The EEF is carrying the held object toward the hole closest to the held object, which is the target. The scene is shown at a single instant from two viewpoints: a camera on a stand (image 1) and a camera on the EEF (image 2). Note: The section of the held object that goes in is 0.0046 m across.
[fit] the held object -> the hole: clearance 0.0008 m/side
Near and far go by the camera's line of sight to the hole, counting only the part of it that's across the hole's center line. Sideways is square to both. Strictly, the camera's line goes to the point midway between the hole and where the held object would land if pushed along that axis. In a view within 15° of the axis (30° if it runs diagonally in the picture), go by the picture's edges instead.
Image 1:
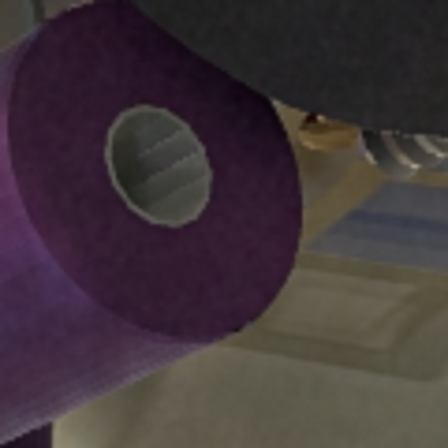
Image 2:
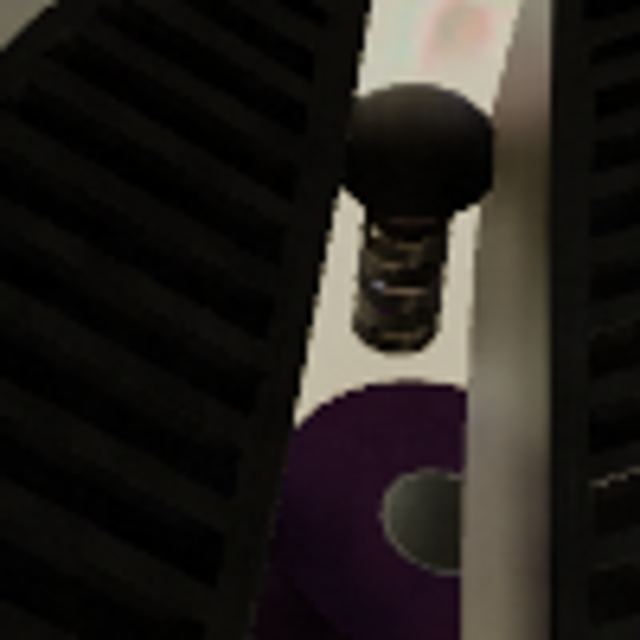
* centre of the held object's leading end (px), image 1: (357, 151)
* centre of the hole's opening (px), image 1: (158, 165)
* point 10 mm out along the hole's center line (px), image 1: (280, 96)
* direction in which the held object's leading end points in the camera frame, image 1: [-0.62, 0.31, 0.72]
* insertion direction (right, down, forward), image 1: [-0.46, 0.29, 0.84]
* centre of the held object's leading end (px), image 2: (392, 349)
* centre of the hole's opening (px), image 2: (443, 521)
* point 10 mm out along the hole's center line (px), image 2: (498, 398)
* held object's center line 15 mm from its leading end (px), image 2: (416, 137)
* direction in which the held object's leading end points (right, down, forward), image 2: [-0.14, 0.81, 0.57]
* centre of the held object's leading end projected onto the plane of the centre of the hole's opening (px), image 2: (350, 452)
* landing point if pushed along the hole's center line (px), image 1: (254, 205)

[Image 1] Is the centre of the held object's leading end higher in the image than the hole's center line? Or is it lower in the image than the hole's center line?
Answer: lower

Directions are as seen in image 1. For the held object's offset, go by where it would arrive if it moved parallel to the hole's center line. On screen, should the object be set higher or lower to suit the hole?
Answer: higher

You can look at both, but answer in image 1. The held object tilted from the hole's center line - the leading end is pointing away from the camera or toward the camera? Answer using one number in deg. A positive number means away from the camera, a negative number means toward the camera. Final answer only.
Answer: -11

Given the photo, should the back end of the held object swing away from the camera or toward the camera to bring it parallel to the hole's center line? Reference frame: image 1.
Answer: toward

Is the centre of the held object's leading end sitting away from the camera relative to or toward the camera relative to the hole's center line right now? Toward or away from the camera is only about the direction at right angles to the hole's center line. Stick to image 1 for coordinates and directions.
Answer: away

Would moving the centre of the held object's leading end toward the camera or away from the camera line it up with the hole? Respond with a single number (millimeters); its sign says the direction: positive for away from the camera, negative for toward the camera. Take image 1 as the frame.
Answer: -5
